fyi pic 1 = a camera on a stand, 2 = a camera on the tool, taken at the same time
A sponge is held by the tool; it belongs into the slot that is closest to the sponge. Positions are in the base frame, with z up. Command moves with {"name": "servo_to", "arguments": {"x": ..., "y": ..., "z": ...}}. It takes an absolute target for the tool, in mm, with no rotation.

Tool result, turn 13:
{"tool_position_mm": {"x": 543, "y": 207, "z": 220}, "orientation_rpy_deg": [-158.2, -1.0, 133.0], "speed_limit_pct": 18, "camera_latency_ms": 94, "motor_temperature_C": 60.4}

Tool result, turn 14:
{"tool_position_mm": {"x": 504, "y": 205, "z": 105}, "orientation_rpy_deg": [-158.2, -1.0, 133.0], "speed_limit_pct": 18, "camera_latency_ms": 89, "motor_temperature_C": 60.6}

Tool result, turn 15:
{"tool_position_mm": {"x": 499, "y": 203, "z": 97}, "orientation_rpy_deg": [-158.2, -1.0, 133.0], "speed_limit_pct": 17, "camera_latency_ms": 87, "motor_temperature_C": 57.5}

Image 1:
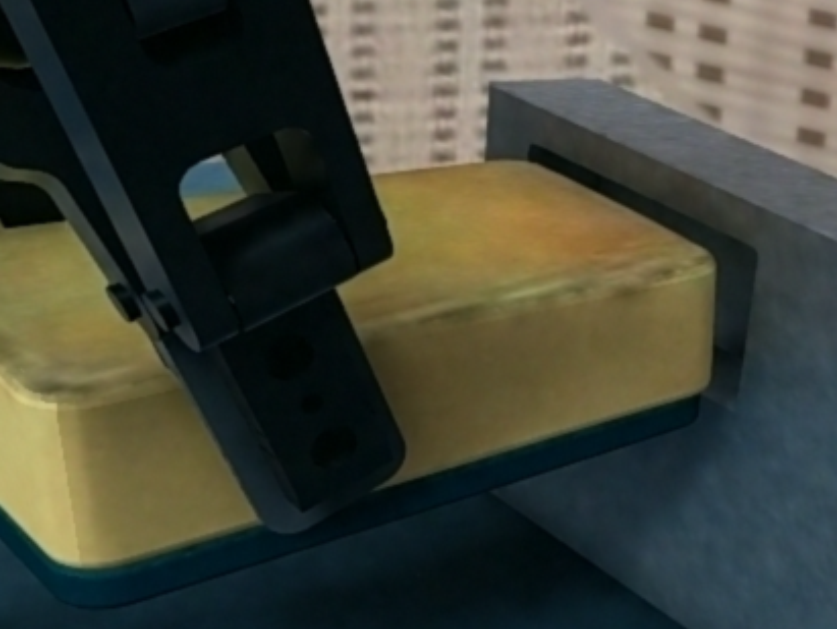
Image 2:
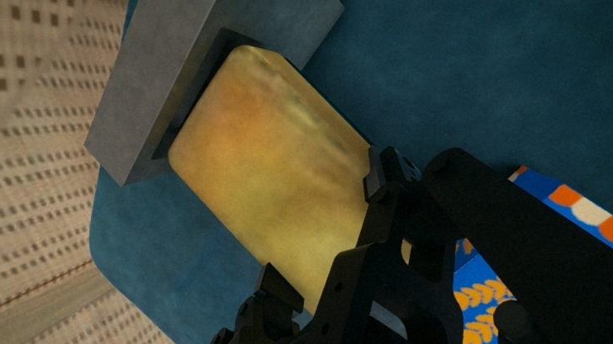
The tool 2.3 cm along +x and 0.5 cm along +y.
{"name": "servo_to", "arguments": {"x": 522, "y": 208, "z": 97}}
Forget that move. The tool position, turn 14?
{"x": 504, "y": 205, "z": 105}
